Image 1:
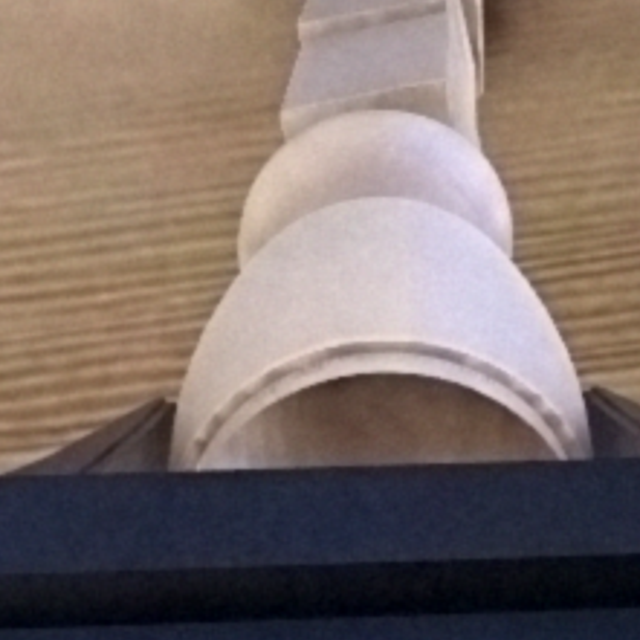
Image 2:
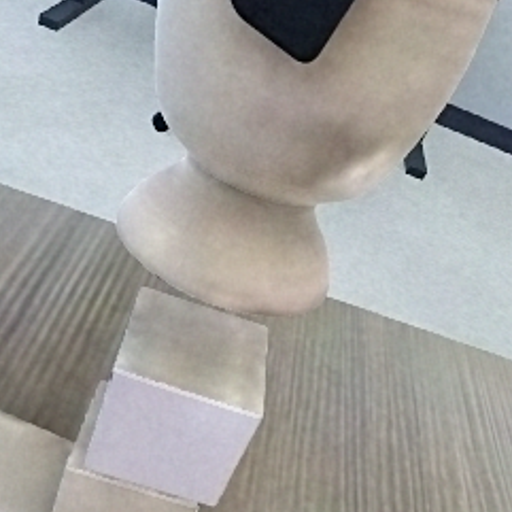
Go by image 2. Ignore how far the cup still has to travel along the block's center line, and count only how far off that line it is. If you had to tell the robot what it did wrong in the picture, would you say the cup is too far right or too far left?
I'd say it's too far left.

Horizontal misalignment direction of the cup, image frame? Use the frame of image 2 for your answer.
left

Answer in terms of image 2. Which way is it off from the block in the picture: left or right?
Left

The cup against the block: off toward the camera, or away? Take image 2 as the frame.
away

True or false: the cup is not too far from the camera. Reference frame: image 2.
False

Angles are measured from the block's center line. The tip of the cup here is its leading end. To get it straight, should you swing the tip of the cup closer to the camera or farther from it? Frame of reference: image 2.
farther

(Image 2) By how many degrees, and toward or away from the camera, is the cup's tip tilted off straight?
4.9 degrees, toward the camera.

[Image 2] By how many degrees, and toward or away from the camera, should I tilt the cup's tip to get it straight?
4.9 degrees, away from the camera.
